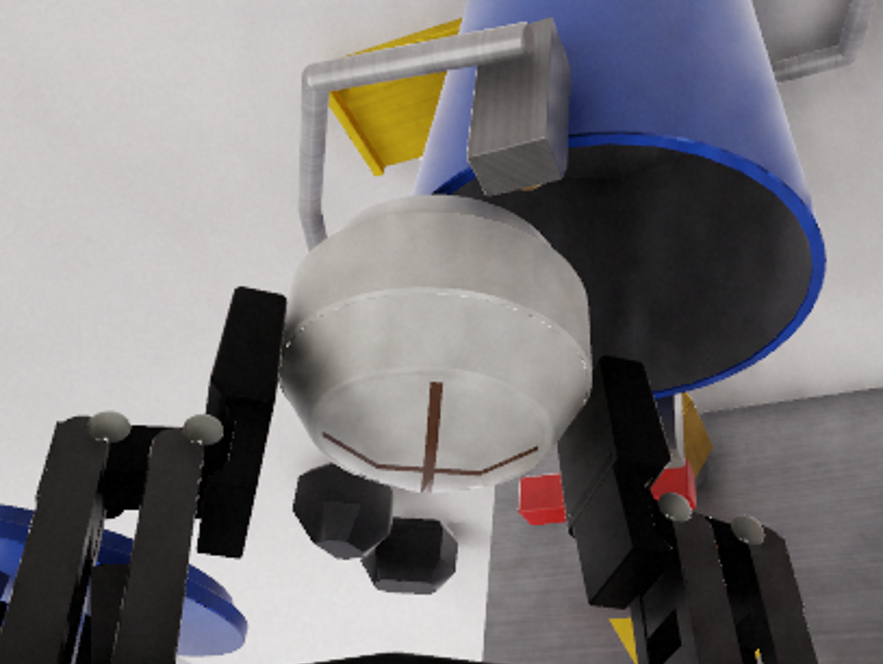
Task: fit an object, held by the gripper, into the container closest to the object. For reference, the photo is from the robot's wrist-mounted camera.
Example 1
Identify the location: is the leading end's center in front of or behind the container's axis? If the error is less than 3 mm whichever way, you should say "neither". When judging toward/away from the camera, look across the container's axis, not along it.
in front

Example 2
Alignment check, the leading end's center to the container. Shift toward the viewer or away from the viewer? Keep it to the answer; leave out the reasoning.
away

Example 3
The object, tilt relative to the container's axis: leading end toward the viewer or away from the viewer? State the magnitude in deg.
1° away
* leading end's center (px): (439, 276)
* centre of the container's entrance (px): (599, 294)
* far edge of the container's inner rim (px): (580, 397)
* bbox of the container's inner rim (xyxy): [404, 145, 810, 397]
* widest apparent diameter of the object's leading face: 242 px
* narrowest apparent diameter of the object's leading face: 157 px
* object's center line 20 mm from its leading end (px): (433, 383)
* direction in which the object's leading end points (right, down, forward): [0.05, -0.85, 0.52]
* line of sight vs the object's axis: 50°
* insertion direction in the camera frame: [0.10, -0.86, 0.51]
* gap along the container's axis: 1 mm
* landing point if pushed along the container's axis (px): (440, 269)
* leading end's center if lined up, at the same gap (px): (599, 301)
